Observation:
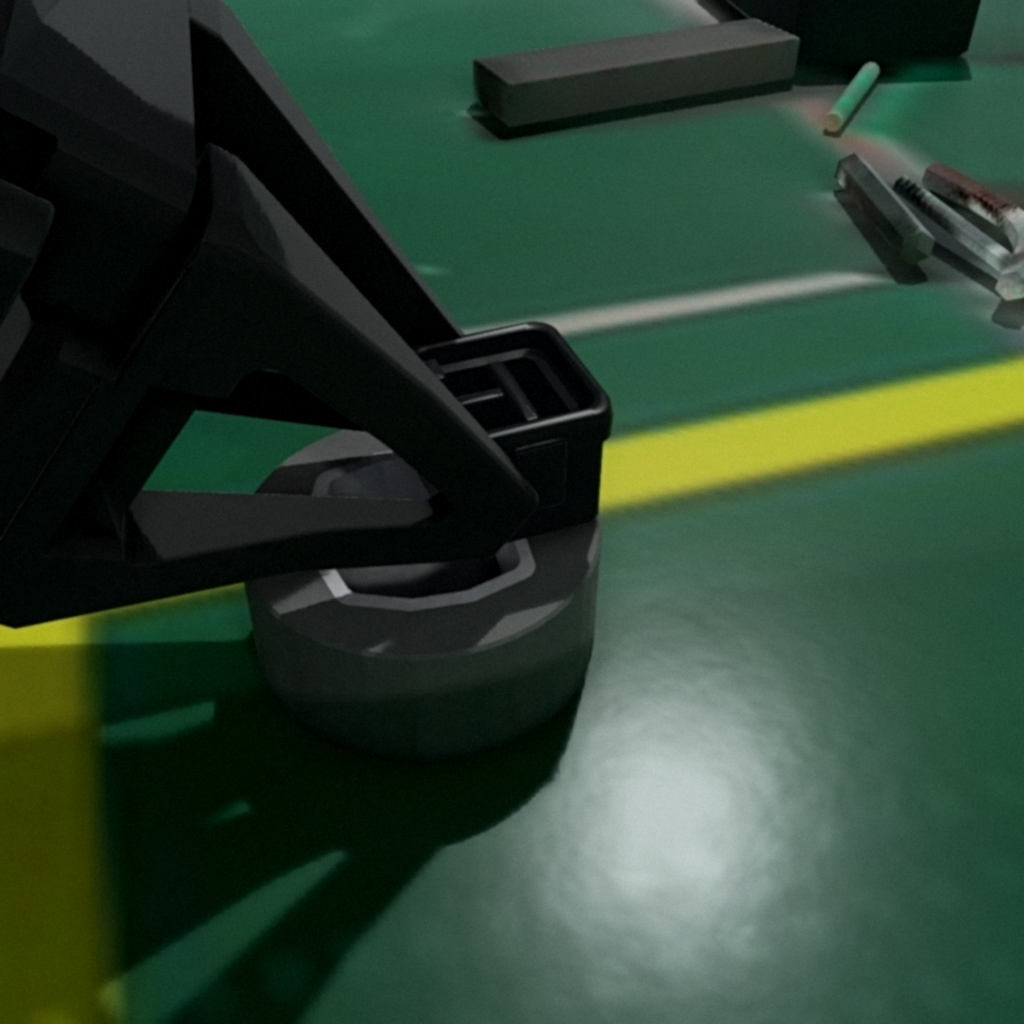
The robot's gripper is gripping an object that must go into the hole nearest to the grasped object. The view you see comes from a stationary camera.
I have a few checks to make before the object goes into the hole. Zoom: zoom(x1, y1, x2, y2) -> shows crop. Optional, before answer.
zoom(140, 120, 690, 670)
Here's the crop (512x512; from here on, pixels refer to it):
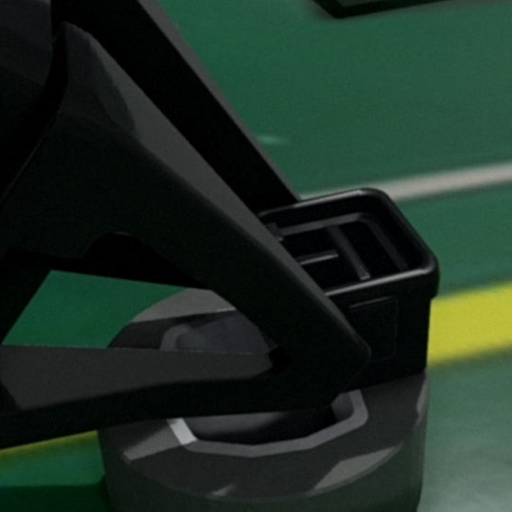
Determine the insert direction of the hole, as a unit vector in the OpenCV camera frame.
[-0.01, 0.75, 0.66]
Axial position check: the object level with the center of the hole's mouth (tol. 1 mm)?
Yes
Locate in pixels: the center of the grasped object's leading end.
[338, 344]
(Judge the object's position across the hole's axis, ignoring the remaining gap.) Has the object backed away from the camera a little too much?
Yes
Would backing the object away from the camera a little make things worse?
Yes
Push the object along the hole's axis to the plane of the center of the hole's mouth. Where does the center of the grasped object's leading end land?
[338, 346]
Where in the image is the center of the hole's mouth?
[261, 374]
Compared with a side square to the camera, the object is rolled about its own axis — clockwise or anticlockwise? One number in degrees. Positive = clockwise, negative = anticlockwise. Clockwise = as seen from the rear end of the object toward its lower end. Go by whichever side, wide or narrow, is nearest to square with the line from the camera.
-21
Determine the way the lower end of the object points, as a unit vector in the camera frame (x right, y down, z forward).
[-0.01, 0.76, 0.65]
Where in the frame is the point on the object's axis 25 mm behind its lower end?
[338, 233]
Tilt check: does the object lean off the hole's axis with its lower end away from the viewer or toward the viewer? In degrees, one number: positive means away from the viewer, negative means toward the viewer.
-1
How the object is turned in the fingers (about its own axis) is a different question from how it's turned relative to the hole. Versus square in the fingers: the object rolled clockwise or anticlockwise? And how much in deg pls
Anticlockwise, 9°
